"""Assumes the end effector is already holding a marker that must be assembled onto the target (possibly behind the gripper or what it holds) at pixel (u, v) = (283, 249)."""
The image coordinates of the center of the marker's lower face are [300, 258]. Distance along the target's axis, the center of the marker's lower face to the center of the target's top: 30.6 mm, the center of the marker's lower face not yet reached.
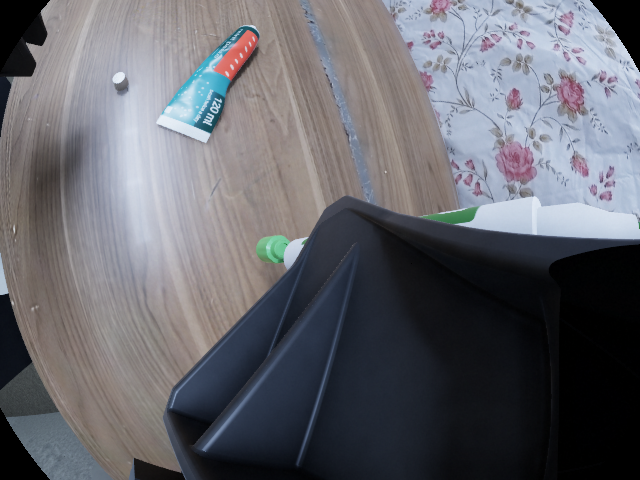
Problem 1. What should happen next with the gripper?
Shift the marker 4.4 mm toward the top of the picture and 3.8 mm to the far side. Then guide it straight on.
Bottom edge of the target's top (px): [283, 258]
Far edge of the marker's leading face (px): [317, 257]
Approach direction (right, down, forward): [-0.50, 0.05, 0.86]
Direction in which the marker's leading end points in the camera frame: [-0.51, 0.07, 0.85]
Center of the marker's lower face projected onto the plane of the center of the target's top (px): [277, 256]
